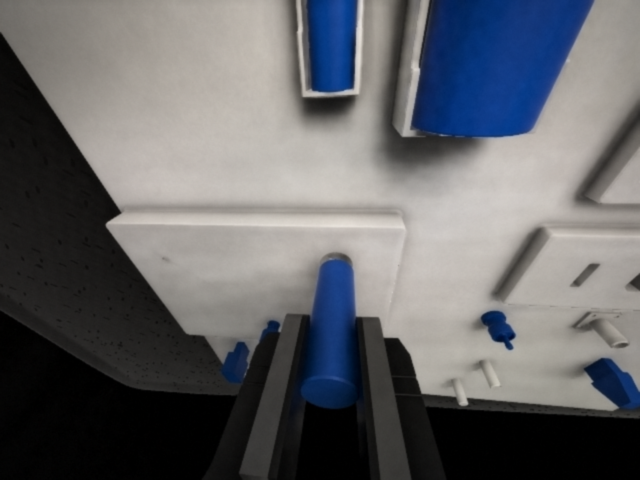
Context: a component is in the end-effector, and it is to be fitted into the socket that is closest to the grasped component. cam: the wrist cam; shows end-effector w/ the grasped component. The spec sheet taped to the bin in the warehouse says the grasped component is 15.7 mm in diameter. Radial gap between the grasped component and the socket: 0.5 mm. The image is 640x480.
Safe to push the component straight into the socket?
No. Tilt the component's tail end 7° away from the camera, pivoting on its leading end. Move the component 8.7 mm away from the camera. Then push it straight in.

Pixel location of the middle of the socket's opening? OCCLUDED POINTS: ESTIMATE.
(336, 265)

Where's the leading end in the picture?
(336, 273)

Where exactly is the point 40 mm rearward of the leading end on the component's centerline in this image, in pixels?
(331, 360)

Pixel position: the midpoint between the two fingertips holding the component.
(331, 353)

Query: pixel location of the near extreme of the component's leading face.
(336, 258)

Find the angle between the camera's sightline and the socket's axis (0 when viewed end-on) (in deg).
44°

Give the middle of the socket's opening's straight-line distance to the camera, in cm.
11.7 cm

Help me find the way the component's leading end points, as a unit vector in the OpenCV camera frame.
[0.10, -0.51, 0.86]

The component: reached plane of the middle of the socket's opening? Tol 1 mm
no

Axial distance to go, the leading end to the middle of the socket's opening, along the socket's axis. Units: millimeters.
14.3 mm

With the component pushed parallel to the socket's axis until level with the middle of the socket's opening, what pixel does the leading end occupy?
(337, 252)

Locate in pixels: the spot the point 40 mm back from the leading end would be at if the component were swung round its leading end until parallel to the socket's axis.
(330, 368)

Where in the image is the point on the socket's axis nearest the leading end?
(334, 286)
